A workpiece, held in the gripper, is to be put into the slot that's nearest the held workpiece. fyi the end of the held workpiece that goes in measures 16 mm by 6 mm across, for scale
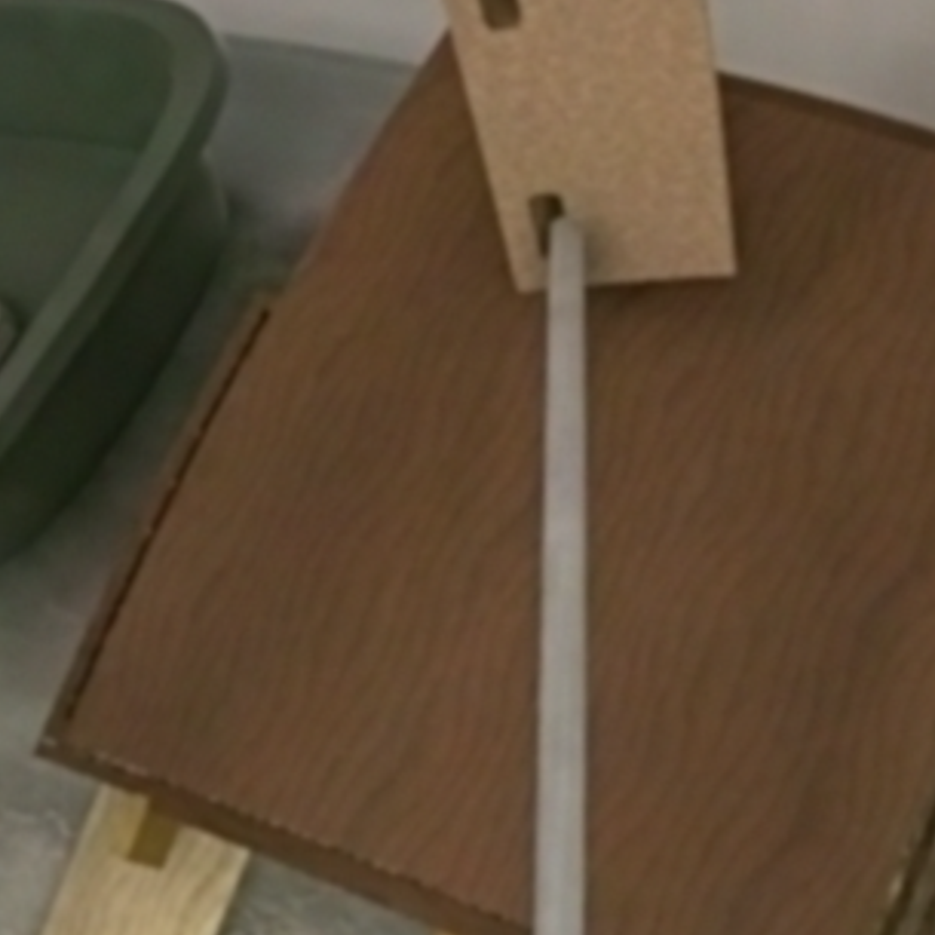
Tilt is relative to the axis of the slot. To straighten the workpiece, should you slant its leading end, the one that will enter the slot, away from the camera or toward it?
away
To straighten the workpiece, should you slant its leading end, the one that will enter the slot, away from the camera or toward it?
away
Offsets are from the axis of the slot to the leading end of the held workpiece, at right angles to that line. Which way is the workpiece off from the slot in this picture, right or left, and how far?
Right, 3.5 mm
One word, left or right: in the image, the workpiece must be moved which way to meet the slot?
left
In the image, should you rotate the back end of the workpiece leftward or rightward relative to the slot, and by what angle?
Leftward, 1.6°
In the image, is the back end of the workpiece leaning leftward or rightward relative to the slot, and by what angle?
Rightward, 1.6°
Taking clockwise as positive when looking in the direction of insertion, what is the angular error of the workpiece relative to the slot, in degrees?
8.9°
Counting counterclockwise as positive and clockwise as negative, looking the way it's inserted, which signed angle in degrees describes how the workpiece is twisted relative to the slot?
-8.9°
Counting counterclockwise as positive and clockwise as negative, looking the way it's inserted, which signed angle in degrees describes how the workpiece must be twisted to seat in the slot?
8.9°
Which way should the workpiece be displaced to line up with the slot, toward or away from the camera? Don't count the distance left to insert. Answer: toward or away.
toward
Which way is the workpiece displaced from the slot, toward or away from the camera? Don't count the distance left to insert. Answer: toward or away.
away
